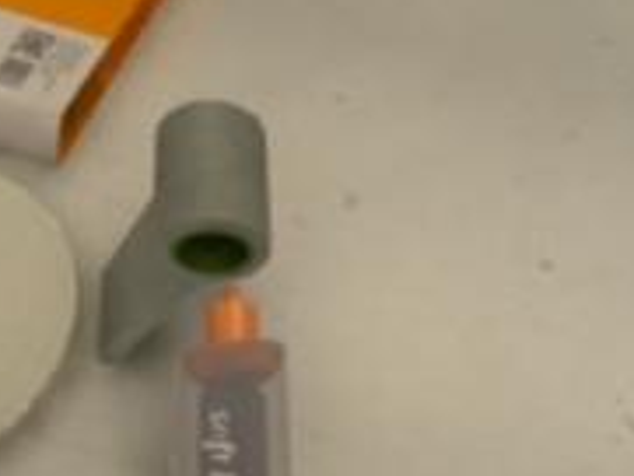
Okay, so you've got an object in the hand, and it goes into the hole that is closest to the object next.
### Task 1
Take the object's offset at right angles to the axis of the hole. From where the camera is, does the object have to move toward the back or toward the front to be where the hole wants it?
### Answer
front
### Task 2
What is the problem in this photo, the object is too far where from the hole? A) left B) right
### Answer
B
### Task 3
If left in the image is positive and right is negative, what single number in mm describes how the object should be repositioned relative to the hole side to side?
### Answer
+4 mm
